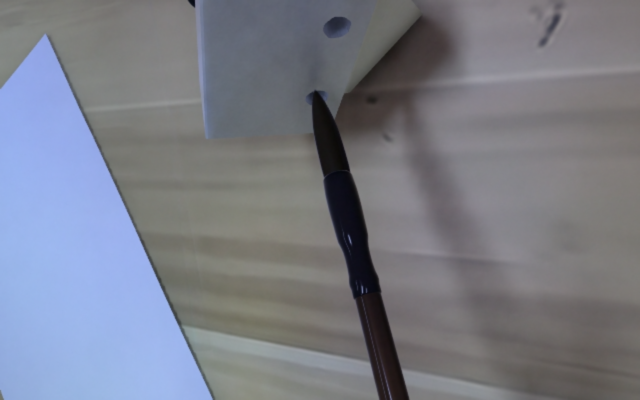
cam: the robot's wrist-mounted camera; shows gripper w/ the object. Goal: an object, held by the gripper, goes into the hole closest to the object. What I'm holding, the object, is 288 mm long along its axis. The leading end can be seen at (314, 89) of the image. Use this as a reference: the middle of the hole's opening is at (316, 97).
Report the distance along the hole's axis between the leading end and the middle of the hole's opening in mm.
1 mm
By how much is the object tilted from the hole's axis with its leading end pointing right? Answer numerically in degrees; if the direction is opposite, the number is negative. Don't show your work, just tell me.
-1
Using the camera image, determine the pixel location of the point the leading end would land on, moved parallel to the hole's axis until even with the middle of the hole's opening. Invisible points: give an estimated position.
(314, 86)
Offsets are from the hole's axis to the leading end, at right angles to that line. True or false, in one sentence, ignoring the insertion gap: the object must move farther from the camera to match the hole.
True, it must move farther from the camera.
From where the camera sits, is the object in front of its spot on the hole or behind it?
in front
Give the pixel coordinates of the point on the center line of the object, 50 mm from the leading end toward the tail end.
(348, 219)
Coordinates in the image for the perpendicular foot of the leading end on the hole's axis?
(317, 101)
